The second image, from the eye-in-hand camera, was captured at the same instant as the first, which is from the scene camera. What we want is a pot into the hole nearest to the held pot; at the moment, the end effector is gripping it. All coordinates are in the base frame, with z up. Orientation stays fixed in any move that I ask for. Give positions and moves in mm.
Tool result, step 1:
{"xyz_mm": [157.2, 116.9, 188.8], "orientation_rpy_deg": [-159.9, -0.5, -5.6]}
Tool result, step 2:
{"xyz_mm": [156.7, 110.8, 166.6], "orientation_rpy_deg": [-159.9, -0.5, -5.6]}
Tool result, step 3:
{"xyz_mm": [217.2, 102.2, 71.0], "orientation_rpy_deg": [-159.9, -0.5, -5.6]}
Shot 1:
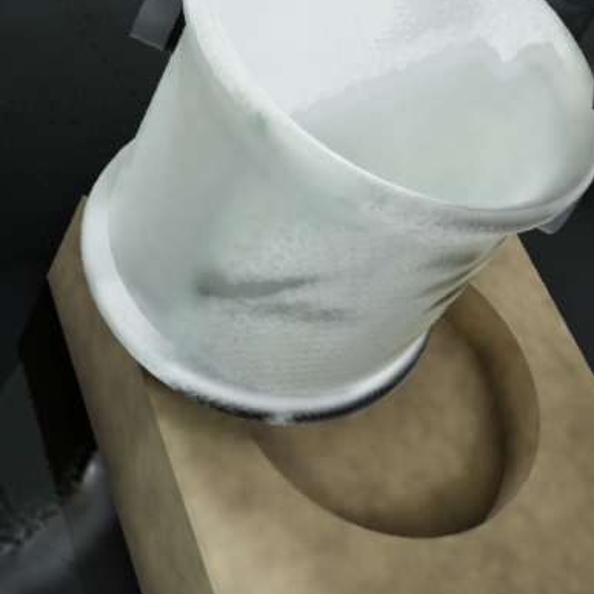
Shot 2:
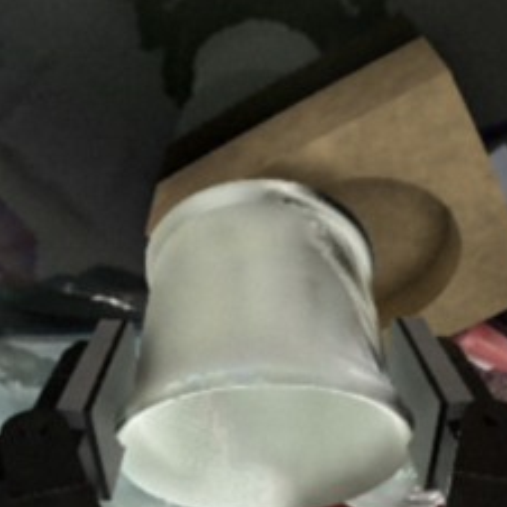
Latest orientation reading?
[-159.9, -0.5, -5.6]
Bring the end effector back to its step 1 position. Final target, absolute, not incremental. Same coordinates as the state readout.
[157.2, 116.9, 188.8]
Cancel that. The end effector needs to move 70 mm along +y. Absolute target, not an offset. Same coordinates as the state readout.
[217.2, 172.2, 71.0]
